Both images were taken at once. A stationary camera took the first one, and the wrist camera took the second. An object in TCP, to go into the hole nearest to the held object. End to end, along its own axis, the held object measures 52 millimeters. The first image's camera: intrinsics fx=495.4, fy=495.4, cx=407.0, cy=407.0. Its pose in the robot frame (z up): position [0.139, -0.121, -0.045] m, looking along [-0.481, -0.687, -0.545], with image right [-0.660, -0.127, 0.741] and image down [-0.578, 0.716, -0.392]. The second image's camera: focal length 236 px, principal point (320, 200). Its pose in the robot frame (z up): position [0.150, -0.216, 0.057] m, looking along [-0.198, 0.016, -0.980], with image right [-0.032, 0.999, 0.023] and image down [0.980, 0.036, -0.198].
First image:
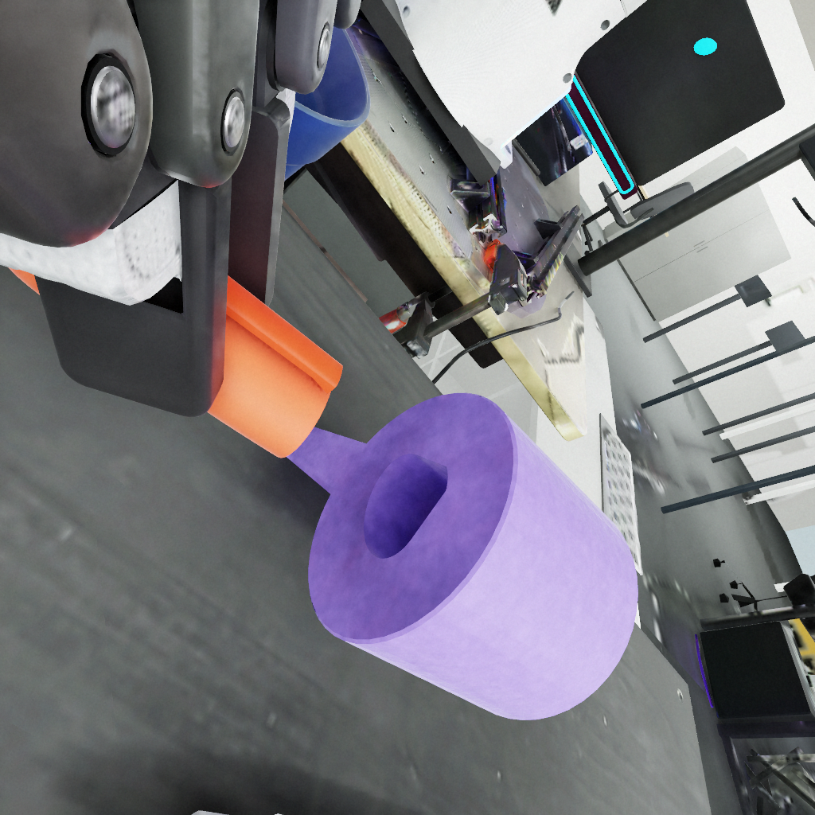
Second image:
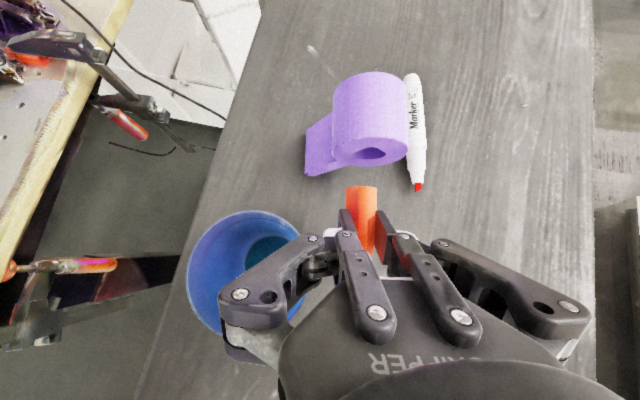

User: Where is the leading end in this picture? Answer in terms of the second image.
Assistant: (361, 188)

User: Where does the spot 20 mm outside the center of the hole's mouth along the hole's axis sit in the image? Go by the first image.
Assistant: (328, 448)

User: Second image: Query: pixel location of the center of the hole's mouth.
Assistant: (369, 154)

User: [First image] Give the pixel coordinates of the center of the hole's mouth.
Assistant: (399, 500)

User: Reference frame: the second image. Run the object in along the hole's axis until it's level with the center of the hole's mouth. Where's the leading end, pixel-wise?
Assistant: (361, 154)

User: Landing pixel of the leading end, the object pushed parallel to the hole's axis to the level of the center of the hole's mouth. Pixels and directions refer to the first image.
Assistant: (400, 478)

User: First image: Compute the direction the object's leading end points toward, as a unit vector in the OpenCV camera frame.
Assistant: [0.70, 0.56, 0.45]

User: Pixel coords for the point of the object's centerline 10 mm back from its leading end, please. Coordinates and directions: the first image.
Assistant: (264, 377)

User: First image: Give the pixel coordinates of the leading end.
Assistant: (307, 408)

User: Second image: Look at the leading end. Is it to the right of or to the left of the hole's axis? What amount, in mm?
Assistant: left, 5.8 mm

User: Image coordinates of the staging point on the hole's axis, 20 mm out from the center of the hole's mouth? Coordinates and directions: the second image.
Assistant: (369, 179)

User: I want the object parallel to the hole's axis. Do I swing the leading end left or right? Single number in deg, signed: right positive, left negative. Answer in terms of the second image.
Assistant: -1

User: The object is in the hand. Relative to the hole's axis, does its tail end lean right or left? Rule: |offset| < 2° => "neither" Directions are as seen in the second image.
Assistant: neither

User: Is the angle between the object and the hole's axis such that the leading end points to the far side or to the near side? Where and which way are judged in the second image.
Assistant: near side
